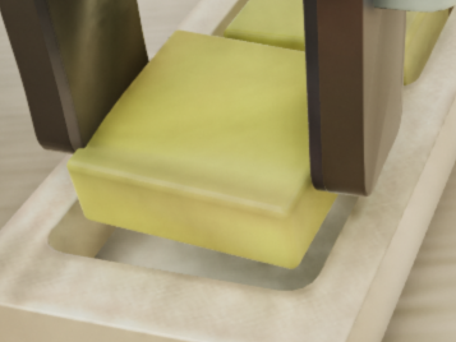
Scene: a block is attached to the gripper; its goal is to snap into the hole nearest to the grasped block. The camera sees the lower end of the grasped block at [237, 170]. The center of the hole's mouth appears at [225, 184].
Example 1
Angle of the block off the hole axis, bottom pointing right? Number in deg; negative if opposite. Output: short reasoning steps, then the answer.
Bottom at [237, 170]
10 mm back along its center line: [226, 115]
If it were straight, that would be at [228, 110]
The difference has a component of 3.1 px left
At about 7.33 px/mm, that's 3.1 / 7.33 = 0.4 mm
Its top leans asin(0.4 / 10) = 2° that way, so its bottom points right
So: 2
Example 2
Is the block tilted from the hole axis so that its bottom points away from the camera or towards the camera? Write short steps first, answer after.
If it were straight, the block would be seen about 55° from end-on
It's seen about 49° from end-on
Its top leans 55 - 49 = 6° towards the camera, so its bottom points away from the camera
So: Away
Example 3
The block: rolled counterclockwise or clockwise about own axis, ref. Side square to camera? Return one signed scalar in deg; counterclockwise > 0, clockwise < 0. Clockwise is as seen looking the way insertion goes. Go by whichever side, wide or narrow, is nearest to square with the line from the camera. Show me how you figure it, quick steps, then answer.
Across its bottom, its midline runs from [138, 148] to [342, 193]
Square to the camera, that would run from [124, 192] to [348, 148]
So it's rolled about 33° clockwise
So: -33
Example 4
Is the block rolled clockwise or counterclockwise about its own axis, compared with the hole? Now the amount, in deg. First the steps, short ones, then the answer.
Across its bottom, its midline runs from [138, 148] to [342, 193]
Matched to the hole, that would run from [135, 154] to [345, 186]
So it's rolled about 4° clockwise
So: 4 deg clockwise
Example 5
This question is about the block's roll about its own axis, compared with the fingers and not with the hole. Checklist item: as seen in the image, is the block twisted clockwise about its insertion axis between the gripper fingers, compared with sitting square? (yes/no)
Yes
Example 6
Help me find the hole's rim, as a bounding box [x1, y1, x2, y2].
[36, 97, 393, 295]
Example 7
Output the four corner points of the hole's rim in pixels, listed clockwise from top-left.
[159, 97], [393, 127], [309, 295], [36, 247]
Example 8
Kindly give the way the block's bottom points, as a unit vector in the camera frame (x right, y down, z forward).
[0.07, 0.67, 0.74]
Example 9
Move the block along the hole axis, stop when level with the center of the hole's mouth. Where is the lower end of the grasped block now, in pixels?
[239, 183]
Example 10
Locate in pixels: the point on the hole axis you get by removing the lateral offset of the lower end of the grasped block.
[223, 170]
